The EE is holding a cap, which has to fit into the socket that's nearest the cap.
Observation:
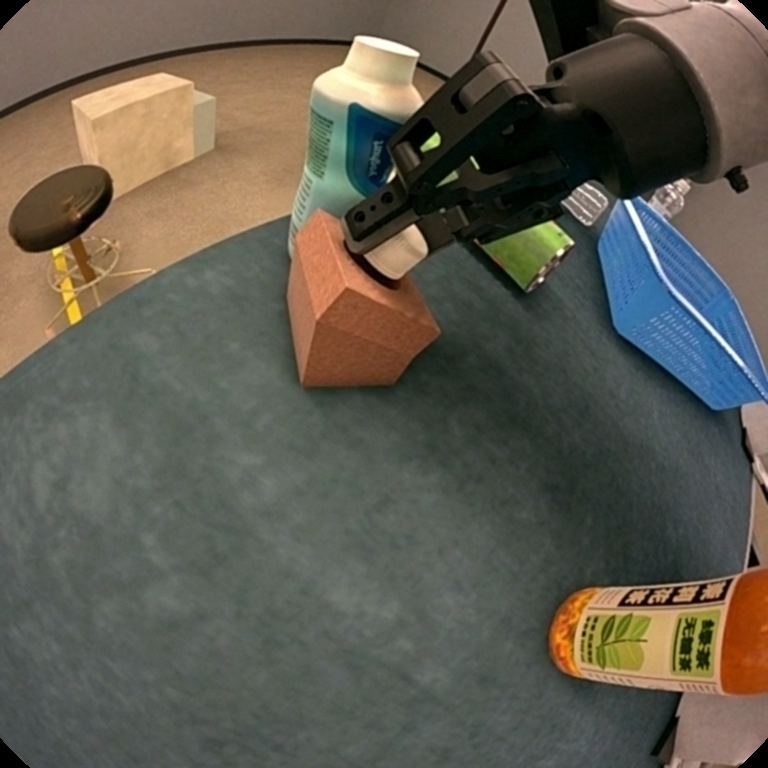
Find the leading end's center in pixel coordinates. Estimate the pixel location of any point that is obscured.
(376, 249)
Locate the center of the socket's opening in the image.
(372, 263)
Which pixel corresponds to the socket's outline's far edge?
(379, 255)
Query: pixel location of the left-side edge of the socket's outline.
(345, 238)
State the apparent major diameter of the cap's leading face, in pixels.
73 px
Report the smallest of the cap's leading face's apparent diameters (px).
24 px
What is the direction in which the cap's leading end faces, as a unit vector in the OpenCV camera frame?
[-0.73, 0.45, 0.51]
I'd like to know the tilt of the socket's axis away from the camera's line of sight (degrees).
72 degrees
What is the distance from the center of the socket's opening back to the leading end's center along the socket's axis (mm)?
6.1 mm
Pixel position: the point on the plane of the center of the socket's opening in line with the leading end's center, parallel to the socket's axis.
(368, 257)
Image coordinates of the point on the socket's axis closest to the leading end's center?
(380, 255)
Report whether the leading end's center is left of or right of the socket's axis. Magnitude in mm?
left, 3.7 mm
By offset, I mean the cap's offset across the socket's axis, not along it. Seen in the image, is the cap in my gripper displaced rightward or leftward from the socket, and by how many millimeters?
Leftward, 3.7 mm
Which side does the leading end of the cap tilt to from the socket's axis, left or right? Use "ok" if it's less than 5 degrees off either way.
left
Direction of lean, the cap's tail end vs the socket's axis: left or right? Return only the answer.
right
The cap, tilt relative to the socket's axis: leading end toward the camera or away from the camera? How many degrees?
away, 4 degrees
